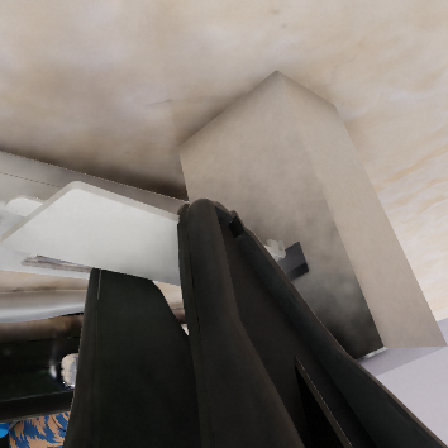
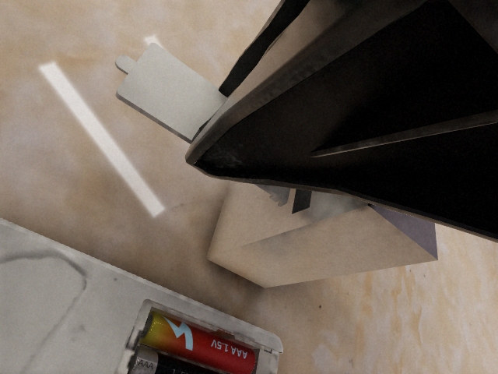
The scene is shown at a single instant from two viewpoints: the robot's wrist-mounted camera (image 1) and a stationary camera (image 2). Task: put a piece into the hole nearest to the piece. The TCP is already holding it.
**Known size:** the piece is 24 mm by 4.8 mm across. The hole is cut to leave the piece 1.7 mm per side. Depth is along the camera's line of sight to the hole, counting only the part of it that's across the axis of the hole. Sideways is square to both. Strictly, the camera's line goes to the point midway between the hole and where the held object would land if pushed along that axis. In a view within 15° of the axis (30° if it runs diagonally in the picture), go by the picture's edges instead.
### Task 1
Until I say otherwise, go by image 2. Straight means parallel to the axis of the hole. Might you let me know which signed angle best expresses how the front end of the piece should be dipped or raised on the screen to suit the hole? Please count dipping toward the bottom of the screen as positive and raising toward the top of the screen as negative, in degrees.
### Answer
+2°
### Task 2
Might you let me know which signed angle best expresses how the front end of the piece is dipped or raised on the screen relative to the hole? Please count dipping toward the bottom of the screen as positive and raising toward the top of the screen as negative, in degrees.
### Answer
-2°
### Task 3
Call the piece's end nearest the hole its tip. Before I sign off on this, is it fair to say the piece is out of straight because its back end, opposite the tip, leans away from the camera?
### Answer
Yes
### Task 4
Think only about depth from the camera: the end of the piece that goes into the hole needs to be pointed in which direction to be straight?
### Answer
Away from the camera
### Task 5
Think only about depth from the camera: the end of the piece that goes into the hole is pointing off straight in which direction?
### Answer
Toward the camera
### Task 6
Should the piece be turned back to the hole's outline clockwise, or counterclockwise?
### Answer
counterclockwise
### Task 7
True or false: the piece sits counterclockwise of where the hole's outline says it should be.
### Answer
False.
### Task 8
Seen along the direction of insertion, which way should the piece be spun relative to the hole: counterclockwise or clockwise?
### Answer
It should be spun counterclockwise.
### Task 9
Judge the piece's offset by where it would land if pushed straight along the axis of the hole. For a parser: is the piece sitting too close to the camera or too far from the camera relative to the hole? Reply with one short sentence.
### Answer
It is too far from the camera.
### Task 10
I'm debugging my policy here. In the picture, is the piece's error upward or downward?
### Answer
Downward
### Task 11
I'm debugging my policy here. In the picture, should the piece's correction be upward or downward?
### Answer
Upward
